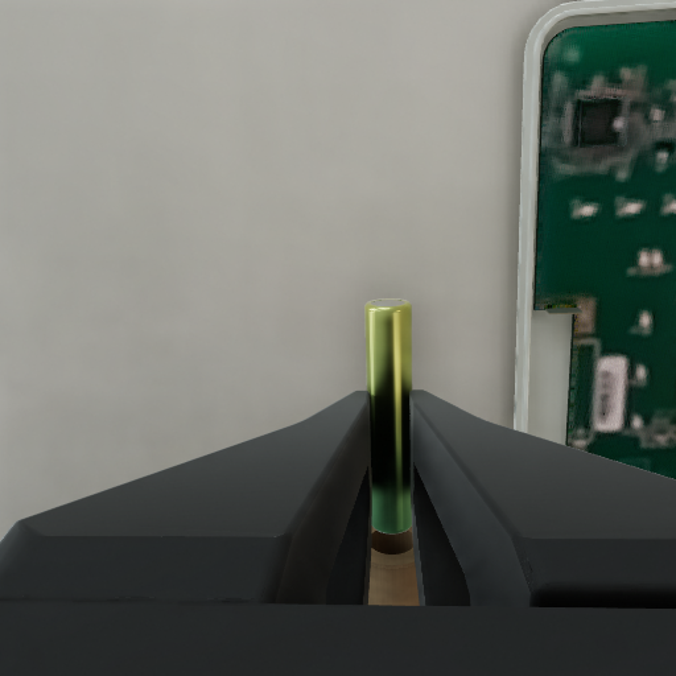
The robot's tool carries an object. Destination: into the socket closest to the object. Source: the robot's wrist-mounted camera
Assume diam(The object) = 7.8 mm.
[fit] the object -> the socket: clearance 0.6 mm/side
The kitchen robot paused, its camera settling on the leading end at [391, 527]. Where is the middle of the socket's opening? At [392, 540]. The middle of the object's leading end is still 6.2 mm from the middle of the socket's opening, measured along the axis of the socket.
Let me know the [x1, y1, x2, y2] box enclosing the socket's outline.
[368, 526, 415, 554]
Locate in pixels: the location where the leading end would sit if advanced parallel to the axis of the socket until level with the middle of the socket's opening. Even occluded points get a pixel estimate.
[392, 556]
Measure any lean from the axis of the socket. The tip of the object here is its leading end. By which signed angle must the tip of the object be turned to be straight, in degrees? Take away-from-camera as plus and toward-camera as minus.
+1.8°
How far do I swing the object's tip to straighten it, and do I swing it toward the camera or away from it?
1.8°, away from the camera
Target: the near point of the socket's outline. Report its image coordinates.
[392, 554]
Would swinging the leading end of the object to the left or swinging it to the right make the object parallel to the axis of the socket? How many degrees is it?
right, 0.8°
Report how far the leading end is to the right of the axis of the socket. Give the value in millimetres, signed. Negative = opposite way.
0.0
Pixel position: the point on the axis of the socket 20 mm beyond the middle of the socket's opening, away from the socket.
[389, 445]
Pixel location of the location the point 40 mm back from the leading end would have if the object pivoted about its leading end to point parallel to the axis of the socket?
[384, 313]
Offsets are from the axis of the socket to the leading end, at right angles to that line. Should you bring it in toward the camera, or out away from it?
Out away from it
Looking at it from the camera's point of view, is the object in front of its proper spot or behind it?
front
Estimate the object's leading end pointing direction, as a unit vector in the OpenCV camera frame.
[0.04, 0.97, 0.26]
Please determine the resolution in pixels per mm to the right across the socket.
5.3
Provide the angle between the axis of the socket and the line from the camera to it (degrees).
55.7°
